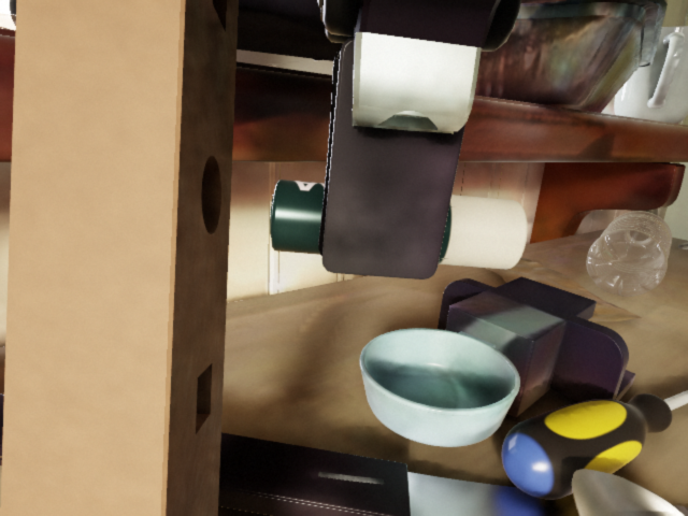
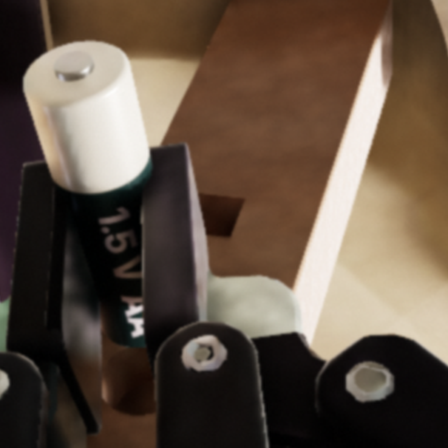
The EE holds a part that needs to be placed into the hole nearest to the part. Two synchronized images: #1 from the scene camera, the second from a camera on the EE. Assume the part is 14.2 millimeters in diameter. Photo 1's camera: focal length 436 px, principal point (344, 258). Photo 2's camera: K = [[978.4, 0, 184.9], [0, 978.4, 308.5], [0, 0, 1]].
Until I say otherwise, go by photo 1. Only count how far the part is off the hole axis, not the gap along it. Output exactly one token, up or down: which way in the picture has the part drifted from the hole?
down
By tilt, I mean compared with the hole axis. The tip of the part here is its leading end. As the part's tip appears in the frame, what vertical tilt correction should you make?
Tip tilted down
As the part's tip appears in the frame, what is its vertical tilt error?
Tip tilted up
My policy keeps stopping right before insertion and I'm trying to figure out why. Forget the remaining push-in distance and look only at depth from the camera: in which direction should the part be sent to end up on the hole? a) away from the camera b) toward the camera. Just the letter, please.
a
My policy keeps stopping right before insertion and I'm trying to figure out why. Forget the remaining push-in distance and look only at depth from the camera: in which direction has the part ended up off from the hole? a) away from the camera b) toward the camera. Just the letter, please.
b
